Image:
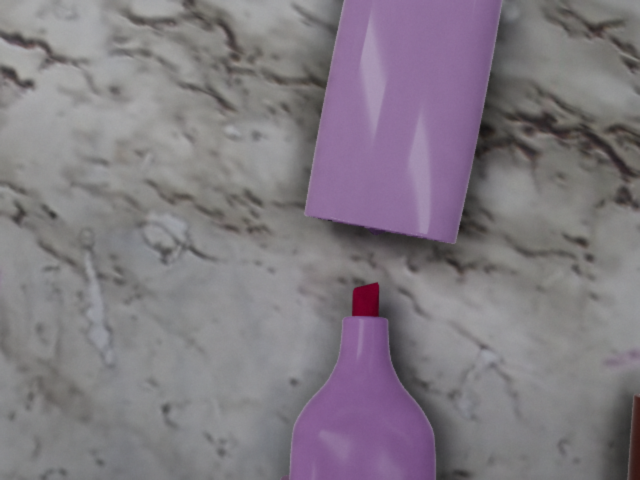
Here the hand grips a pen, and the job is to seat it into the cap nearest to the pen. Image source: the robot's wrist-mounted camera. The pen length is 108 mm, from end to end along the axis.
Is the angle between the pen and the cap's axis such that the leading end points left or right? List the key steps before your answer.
Leading end at (366, 281)
20 mm back along its center line: (363, 410)
If it were straight, that would be at (342, 404)
The difference has a component of 21.2 px right
At about 6.4 px/mm, that's 21.2 / 6.4 = 3.3 mm
Its rear end leans asin(3.3 / 20) = 9° that way, so its leading end points left
Final answer: left
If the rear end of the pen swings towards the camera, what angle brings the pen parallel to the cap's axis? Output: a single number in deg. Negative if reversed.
-12
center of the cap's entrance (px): (379, 229)
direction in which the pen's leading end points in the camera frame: [0.03, -0.98, 0.20]
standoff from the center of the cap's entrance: 8.6 mm
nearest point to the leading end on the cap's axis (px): (368, 283)
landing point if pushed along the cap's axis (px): (376, 229)
